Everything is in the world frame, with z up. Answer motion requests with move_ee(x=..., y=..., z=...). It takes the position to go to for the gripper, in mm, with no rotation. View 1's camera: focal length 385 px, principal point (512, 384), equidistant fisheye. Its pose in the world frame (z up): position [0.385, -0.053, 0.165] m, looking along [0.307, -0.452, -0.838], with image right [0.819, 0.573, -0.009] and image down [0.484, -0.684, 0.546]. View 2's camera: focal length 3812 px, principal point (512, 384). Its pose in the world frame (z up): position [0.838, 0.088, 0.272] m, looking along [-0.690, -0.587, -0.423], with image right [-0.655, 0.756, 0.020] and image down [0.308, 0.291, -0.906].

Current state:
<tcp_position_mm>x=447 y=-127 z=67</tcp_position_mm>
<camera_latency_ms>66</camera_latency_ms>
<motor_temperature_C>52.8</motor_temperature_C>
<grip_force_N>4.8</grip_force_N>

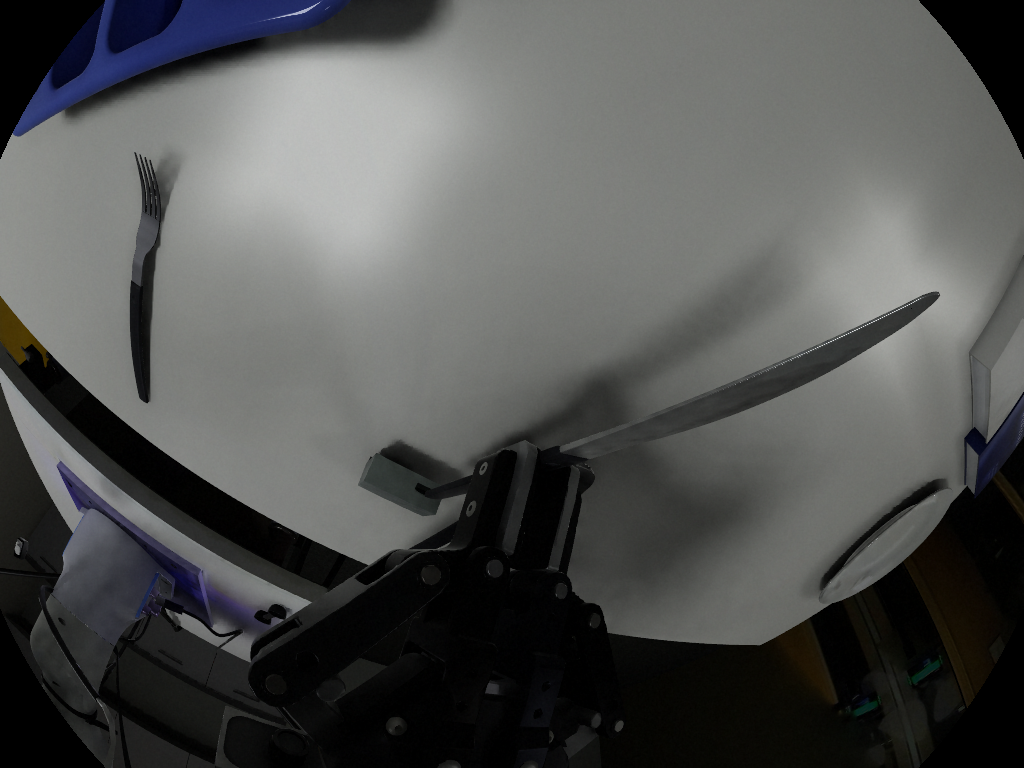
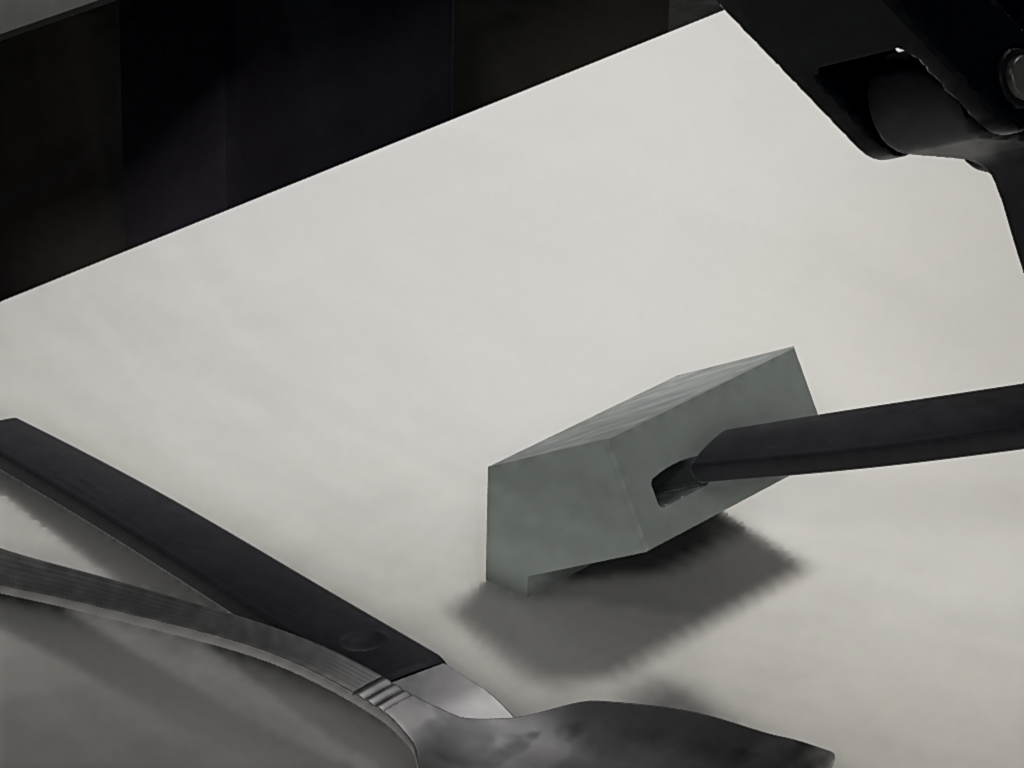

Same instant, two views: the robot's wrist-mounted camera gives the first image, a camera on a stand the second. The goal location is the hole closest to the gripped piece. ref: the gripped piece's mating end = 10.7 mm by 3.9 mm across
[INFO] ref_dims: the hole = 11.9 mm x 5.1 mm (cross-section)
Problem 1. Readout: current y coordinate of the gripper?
-127 mm
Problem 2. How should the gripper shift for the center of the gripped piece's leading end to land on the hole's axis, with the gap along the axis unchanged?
move_ee(x=445, y=-126, z=64)
